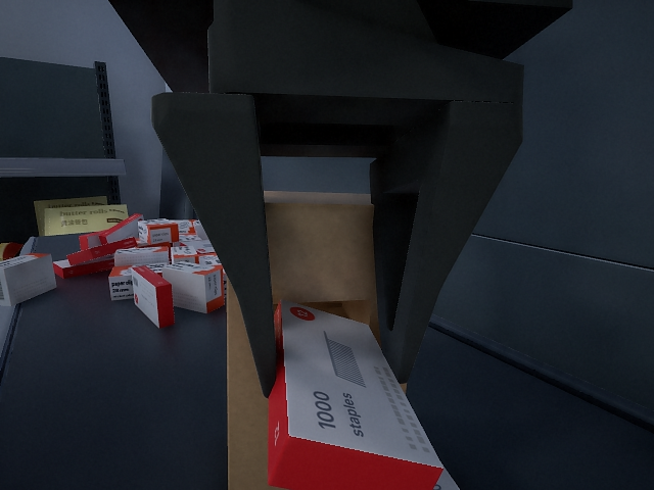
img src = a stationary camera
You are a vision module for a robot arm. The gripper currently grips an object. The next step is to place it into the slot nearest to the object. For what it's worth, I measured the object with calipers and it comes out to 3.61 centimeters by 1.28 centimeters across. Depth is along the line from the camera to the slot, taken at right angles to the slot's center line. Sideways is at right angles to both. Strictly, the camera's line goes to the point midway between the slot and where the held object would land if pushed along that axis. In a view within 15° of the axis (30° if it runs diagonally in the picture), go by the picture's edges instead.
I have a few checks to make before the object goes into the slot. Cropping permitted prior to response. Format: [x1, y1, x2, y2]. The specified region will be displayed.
[180, 210, 460, 490]
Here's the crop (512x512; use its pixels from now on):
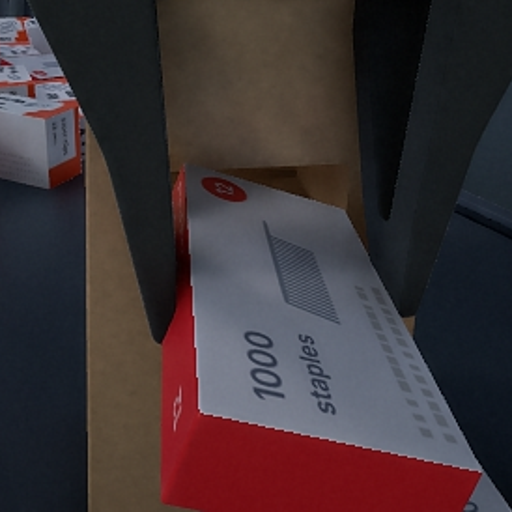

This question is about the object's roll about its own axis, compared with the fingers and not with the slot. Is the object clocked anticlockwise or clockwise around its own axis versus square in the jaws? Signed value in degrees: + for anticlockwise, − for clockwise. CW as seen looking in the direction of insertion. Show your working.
Across its leading end, its midline runs from [172, 188] to [333, 234]
Square in the fingers, that would run from [168, 217] to [340, 208]
So it's rolled about 20° clockwise
Final answer: -20

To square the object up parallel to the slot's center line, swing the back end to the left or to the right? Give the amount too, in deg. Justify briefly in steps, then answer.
Leading end at [255, 212]
50 mm back along its center line: [300, 382]
If it were straight, that would be at [337, 368]
The difference has a component of 39.0 px to the left
At about 7.25 px/mm, that's 39.0 / 7.25 = 5.4 mm
Its back end leans asin(5.4 / 50) = 6° that way, so its leading end points to the right
Final answer: 6° right

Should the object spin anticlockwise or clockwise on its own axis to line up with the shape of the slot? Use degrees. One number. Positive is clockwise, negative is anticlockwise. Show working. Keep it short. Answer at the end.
Across its leading end, its midline runs from [172, 188] to [333, 234]
Matched to the slot, that would run from [168, 213] to [339, 211]
So it's rolled about 18° clockwise
Final answer: -18
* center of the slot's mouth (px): [253, 208]
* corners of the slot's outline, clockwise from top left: [154, 172], [350, 163], [343, 241], [153, 256]
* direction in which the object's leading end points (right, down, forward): [-0.14, -0.26, 0.95]
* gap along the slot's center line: 2.1 mm
